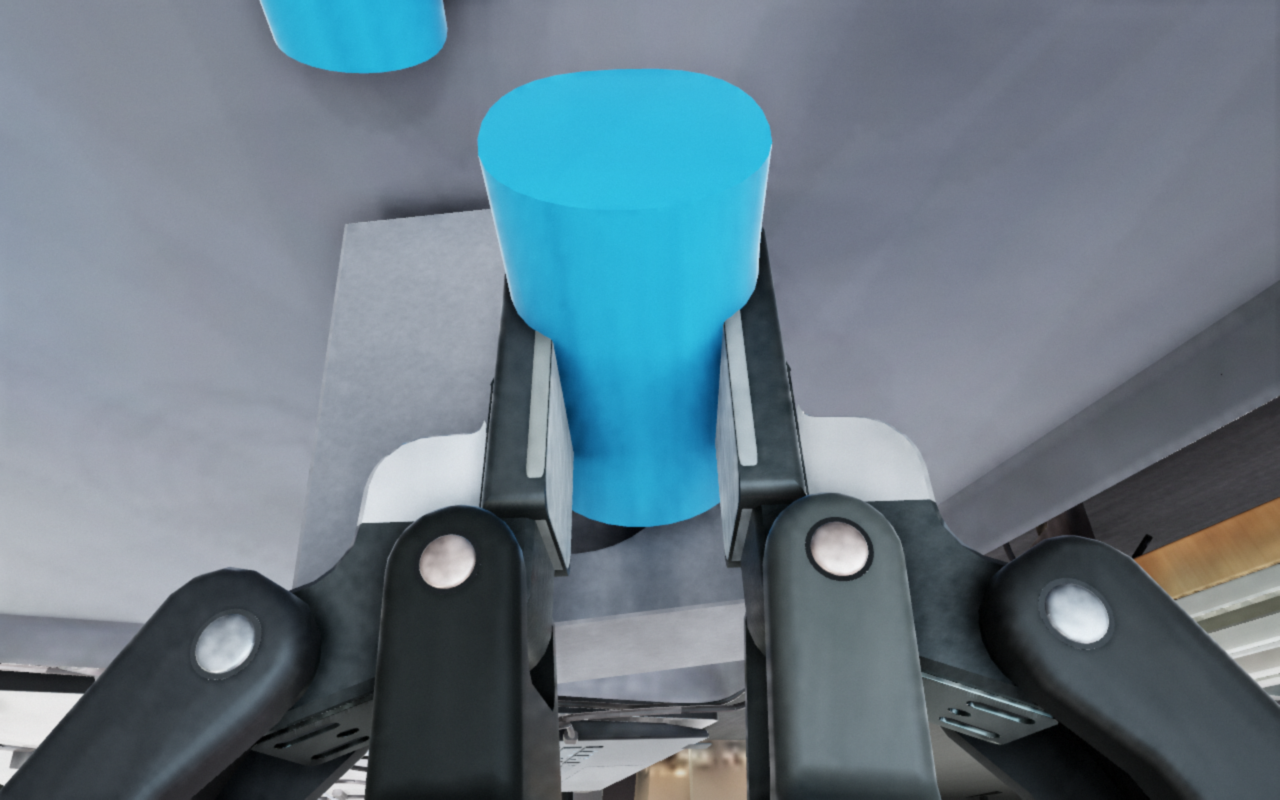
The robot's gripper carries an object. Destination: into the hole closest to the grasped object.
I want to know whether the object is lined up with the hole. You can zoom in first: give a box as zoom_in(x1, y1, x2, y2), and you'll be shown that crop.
zoom_in(340, 0, 1030, 690)
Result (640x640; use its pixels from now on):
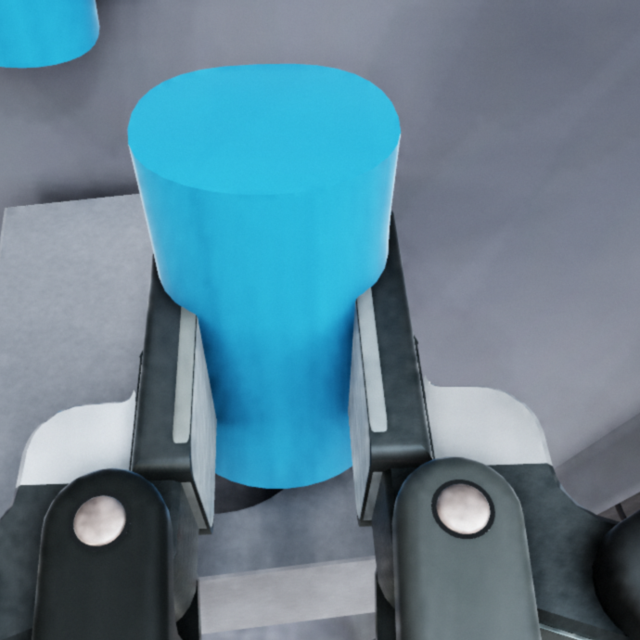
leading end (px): (281, 424)
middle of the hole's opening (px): (218, 450)
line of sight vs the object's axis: 33°
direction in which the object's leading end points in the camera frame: [0.01, 0.61, 0.79]
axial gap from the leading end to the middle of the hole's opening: 12 mm
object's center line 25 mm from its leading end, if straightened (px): (276, 338)
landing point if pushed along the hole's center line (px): (283, 456)
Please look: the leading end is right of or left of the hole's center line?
right
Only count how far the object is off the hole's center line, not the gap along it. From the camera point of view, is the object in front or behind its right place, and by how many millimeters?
In front, 3 mm
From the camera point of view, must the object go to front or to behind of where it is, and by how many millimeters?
To behind, 3 mm
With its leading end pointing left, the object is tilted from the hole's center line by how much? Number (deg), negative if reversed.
2
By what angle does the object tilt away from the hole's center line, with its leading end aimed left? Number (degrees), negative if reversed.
2
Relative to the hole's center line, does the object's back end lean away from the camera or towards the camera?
away
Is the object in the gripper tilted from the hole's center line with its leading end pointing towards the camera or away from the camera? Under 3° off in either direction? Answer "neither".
towards
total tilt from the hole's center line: 5°
